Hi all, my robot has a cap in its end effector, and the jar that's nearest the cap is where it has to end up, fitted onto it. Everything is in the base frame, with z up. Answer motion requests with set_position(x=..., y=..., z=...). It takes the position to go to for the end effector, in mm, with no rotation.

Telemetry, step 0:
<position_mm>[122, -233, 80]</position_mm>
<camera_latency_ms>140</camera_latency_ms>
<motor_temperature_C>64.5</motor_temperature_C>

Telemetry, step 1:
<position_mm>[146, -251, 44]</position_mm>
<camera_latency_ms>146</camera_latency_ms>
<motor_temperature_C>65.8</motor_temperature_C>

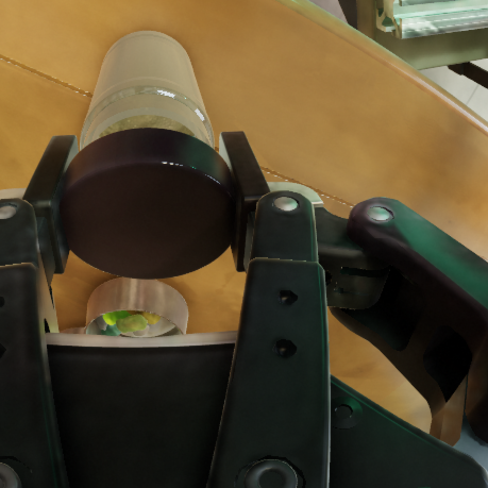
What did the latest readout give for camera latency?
146 ms
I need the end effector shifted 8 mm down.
set_position(x=146, y=-251, z=36)
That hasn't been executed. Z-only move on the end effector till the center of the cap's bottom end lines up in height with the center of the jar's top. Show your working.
Now at [146, -251, 44]
Move by [0, 0, -13]
x: 146 + 0 = 146
y: -251 + 0 = -251
z: 44 - 13 = 31
Answer: set_position(x=146, y=-251, z=31)
